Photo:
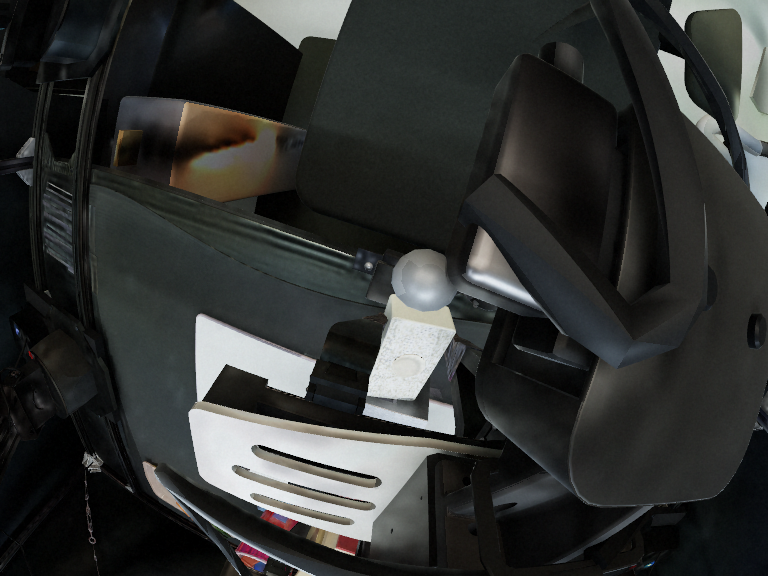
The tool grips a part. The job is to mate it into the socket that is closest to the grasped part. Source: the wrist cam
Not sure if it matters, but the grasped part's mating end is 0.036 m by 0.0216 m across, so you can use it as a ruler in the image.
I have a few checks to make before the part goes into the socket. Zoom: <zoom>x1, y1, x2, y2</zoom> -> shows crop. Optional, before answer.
<zoom>330, 270, 500, 440</zoom>
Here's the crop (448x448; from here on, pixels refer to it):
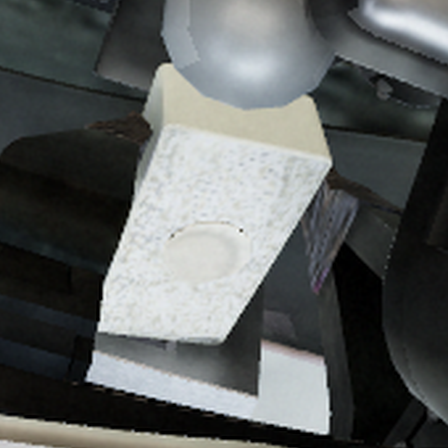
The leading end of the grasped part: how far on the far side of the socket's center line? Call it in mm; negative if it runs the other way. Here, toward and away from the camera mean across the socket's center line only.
-1.5
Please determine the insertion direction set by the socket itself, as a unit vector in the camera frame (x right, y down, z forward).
[-0.26, 0.90, 0.36]
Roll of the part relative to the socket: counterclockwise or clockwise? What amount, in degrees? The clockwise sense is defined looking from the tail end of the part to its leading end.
14 deg counterclockwise
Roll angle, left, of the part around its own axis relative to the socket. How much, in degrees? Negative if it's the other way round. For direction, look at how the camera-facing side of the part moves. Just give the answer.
-14
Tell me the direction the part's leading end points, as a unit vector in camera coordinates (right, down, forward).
[-0.26, 0.80, 0.55]
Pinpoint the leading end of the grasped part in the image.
[153, 306]
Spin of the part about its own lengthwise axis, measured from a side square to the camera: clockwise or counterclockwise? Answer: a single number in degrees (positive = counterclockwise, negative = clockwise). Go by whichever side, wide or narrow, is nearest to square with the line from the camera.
21
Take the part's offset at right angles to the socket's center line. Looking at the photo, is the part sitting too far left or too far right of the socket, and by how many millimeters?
Too far right, 11.7 mm
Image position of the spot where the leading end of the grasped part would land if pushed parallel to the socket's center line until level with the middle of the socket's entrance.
[149, 318]
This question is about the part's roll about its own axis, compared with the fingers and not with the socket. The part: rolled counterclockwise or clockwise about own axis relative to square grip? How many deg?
9 deg counterclockwise
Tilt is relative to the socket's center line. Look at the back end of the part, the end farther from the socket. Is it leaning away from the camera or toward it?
Toward it
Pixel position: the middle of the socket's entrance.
[108, 301]
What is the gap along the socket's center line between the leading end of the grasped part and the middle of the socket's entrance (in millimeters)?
4.0
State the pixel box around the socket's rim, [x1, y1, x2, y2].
[25, 253, 185, 352]
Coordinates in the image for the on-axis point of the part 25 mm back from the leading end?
[180, 245]
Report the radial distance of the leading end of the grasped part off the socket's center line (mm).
11.8
